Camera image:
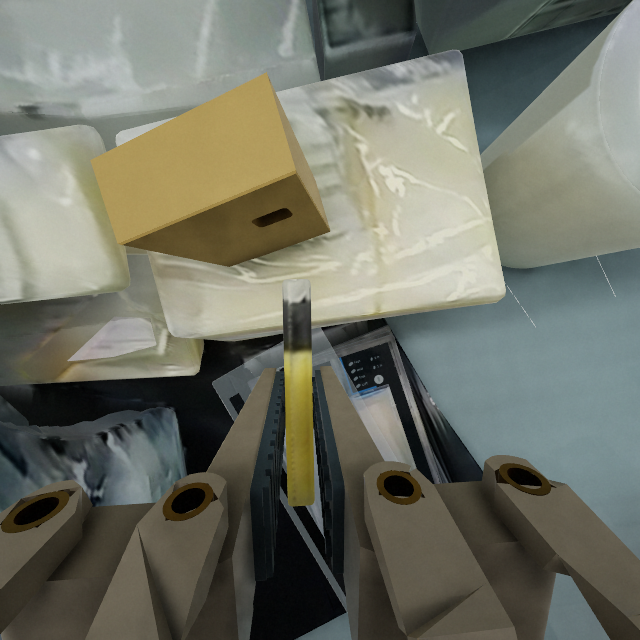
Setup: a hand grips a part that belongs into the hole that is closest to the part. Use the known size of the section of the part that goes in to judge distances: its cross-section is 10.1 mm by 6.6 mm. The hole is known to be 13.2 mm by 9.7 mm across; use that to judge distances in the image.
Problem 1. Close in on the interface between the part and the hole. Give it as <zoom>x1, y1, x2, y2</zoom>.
<zoom>180, 200, 380, 400</zoom>
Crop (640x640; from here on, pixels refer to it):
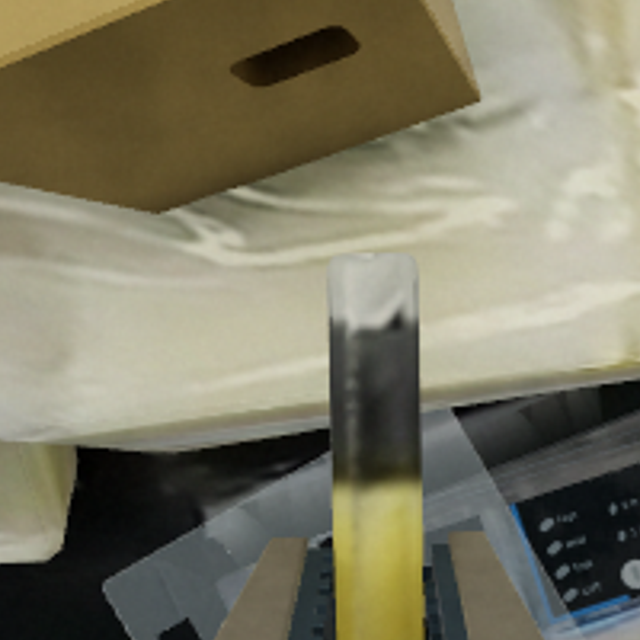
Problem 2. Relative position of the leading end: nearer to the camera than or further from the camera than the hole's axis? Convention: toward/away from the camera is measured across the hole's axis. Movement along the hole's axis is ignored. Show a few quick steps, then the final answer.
Leading end at [372, 254], hole at [296, 58]
Gap along the axis ≈ 21.8 mm
Pushed straight in, it lands at [314, 63]
Its miss has a component of 9.7 px further from the camera
Scale that way ≈ 3.38 px/mm
Offset = 9.7 / 3.38 = 2.9 mm
So: Further
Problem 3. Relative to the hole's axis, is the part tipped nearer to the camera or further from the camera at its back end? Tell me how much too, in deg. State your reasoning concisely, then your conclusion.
If it were straight, the part would be seen about 83° from end-on
It's seen about 86° from end-on
Its back end leans 86 - 83 = 3° further from the camera, so its leading end points nearer to the camera
So: Further, 3 degrees
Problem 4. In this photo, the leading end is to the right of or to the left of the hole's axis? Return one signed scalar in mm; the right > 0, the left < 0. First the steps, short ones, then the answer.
Leading end at [372, 254], hole at [296, 58]
Gap along the axis ≈ 21.8 mm
Pushed straight in, it lands at [314, 63]
Its miss has a component of 16.1 px to the right
Scale that way ≈ 9.25 px/mm
Offset = 16.1 / 9.25 = 1.7 mm
So: 1.7
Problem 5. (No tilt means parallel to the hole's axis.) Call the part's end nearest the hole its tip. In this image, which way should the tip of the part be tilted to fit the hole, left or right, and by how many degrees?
Left, 16 degrees
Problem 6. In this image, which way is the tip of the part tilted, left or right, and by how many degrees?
Right, 16 degrees
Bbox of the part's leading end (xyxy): [325, 251, 418, 256]
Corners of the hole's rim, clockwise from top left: [221, 67], [339, 21], [365, 49], [258, 90]
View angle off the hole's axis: 70 degrees
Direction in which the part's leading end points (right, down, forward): [-0.02, -1.00, -0.07]
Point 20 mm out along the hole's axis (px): [351, 239]
